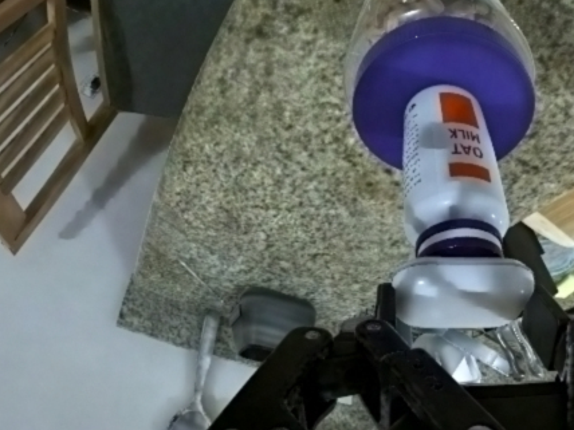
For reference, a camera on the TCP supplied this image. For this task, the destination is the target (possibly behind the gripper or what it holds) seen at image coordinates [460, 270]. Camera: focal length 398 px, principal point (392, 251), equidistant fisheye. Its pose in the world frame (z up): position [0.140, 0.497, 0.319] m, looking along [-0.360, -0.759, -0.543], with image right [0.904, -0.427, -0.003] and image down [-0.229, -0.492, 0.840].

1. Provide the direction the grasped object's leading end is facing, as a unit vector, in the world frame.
[0.01, -0.02, -1.00]

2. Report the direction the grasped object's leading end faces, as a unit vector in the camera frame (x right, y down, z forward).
[0.02, -0.83, 0.55]

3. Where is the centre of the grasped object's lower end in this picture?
(460, 276)

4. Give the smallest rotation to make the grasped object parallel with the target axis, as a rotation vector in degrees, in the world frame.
[1, 1, 0]

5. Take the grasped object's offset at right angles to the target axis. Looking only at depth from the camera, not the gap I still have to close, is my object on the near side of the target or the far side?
It's on the far side.

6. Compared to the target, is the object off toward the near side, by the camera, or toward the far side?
Toward the far side, 2 mm.

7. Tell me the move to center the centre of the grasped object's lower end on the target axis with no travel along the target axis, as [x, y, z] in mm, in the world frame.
[1.1, 2.2, 0.0]

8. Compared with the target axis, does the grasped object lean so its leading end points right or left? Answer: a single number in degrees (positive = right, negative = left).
1.0

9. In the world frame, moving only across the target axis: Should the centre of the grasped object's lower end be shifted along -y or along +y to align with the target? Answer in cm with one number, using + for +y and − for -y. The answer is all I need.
0.2

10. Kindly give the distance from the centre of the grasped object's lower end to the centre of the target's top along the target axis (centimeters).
0.1 cm

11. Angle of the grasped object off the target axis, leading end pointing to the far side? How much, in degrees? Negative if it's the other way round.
0.7

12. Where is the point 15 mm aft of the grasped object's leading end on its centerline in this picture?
(462, 307)

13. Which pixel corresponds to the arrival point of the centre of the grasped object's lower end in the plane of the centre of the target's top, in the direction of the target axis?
(459, 273)

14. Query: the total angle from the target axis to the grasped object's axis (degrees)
1.3°
